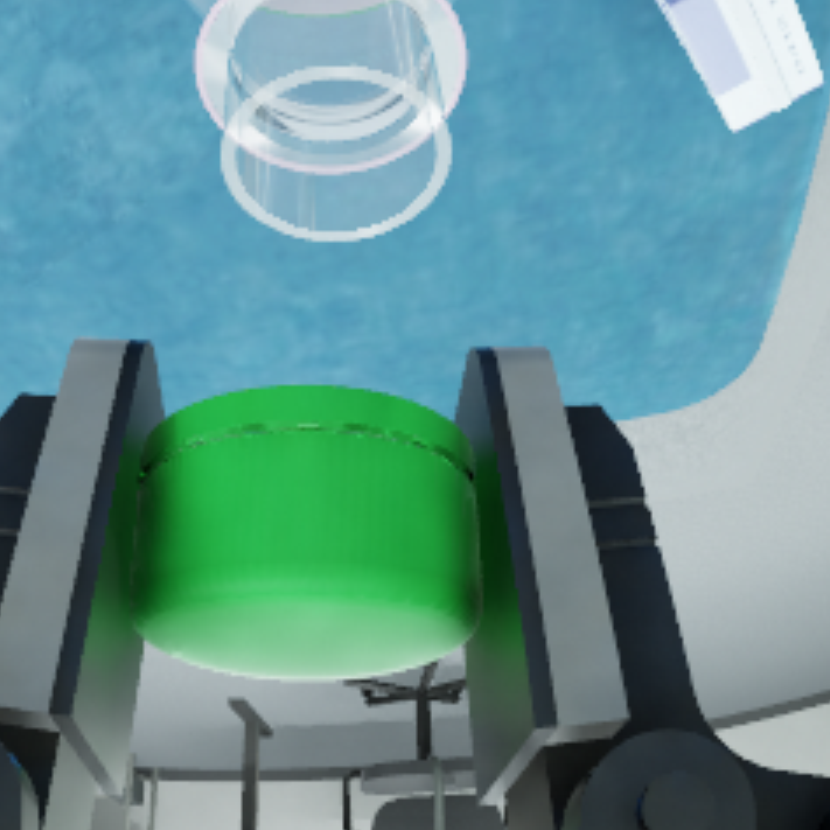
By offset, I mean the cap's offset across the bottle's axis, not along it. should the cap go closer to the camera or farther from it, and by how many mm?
closer to the camera, 10 mm

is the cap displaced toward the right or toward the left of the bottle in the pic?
toward the left

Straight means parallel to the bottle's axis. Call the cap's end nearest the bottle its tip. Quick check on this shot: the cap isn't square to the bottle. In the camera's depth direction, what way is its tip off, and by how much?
Toward the camera, 3°

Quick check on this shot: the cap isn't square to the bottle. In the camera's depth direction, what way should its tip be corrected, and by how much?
Away from the camera, 3°

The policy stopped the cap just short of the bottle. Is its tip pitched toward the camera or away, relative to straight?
Its tip is pitched toward the camera.
